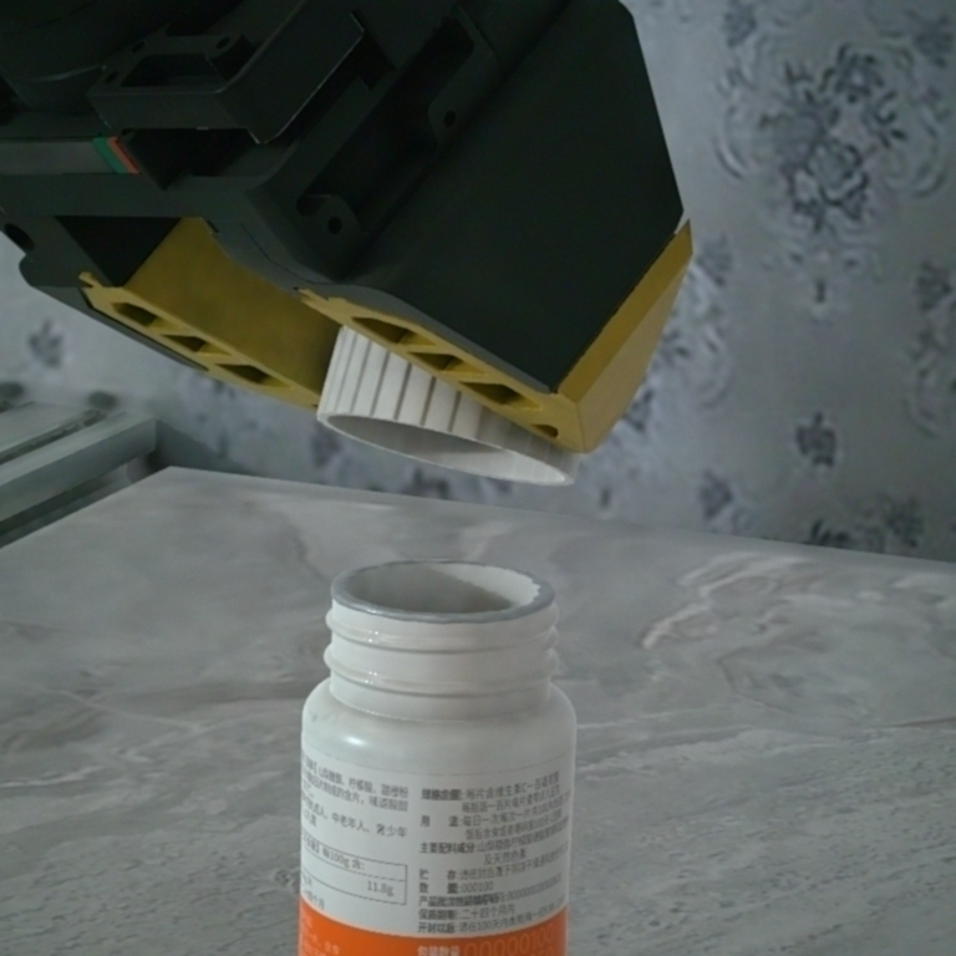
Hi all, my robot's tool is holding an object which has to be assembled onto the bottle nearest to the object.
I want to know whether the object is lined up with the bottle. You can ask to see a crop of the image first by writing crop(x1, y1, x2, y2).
crop(290, 300, 720, 730)
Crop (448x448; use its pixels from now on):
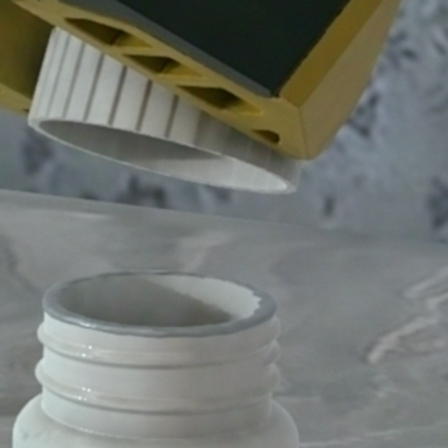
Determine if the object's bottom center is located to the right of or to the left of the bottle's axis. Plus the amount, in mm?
left, 0.2 mm
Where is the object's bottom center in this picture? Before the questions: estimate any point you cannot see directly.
(162, 156)
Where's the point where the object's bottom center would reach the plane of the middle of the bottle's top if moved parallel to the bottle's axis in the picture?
(158, 298)
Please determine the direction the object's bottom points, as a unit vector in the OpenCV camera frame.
[-0.24, 0.96, -0.12]
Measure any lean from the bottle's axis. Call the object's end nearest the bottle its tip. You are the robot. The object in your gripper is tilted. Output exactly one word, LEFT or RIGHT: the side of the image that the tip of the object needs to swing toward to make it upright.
RIGHT
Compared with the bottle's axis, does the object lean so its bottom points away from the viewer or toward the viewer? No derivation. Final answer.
toward
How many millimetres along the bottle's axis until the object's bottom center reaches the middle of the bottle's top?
22.1 mm
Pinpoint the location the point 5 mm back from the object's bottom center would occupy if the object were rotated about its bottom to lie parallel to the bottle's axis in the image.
(162, 123)
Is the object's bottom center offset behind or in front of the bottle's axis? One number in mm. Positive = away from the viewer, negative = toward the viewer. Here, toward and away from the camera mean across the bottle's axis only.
0.0
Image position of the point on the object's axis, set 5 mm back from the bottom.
(170, 124)
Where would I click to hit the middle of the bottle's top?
(159, 299)
